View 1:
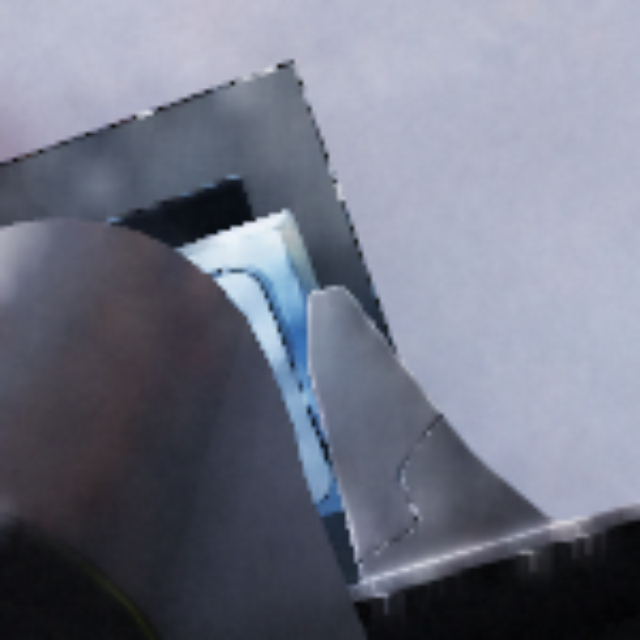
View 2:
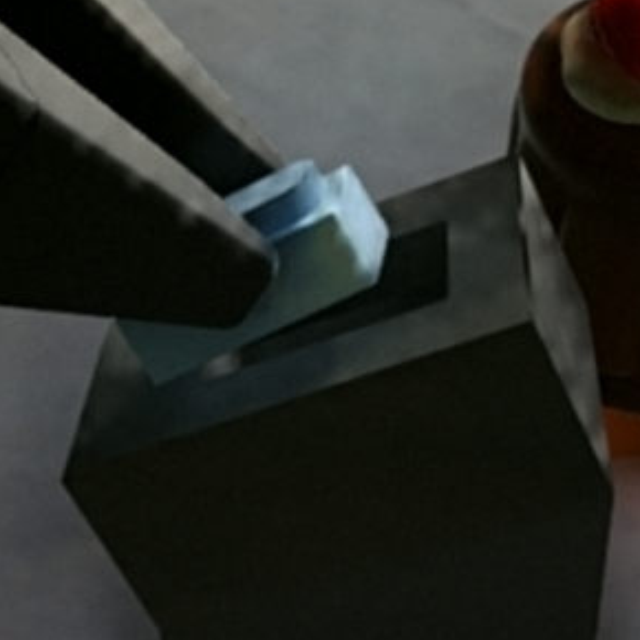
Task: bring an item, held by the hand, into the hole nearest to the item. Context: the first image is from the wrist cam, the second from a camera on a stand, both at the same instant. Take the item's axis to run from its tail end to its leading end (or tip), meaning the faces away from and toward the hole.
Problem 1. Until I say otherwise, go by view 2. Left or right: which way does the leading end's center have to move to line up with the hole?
Right
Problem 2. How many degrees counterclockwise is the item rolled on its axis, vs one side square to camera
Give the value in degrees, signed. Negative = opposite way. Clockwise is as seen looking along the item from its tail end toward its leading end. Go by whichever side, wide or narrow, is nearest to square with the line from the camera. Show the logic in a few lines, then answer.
Across its leading end, its midline runs from (168, 357) to (383, 255)
Square to the camera, that would run from (165, 375) to (380, 239)
So it's rolled about 22° clockwise
Final answer: -22
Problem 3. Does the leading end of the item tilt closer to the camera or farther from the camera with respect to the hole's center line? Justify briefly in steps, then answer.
Leading end at (273, 307)
10 mm back along its center line: (232, 241)
If it were straight, that would be at (238, 244)
The difference has a component of 6.7 px farther from the camera
At about 3.62 px/mm, that's 6.7 / 3.62 = 1.9 mm
Its tail end leans asin(1.9 / 10) = 11° that way, so its leading end points closer to the camera
Final answer: Closer
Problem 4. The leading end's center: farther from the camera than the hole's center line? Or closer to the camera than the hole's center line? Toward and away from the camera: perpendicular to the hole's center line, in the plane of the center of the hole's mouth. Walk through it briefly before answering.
Leading end at (273, 307), hole at (325, 299)
Gap along the axis ≈ 4.9 mm
Pushed straight in, it lands at (290, 336)
Its miss has a component of 15.7 px closer to the camera
Scale that way ≈ 3.93 px/mm
Offset = 15.7 / 3.93 = 4.0 mm
Final answer: Closer
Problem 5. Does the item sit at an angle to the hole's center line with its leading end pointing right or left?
Right
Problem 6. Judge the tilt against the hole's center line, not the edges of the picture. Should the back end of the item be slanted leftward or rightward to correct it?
It should be slanted rightward.
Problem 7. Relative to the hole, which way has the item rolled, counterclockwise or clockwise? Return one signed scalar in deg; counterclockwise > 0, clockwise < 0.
0
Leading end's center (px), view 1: (272, 364)
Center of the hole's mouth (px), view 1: (212, 340)
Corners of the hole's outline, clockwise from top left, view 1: (87, 227), (238, 173), (337, 453), (186, 506)
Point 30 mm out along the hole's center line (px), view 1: (190, 360)
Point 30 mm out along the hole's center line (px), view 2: (223, 107)
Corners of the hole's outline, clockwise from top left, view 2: (216, 300), (447, 218), (449, 298), (199, 382)
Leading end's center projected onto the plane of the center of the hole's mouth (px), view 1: (274, 360)
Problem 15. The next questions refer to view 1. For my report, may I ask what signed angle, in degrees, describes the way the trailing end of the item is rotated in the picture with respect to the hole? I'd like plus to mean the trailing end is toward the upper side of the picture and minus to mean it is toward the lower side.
-9°
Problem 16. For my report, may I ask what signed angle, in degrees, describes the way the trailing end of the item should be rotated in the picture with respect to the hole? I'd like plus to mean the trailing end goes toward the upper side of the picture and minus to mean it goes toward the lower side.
+9°
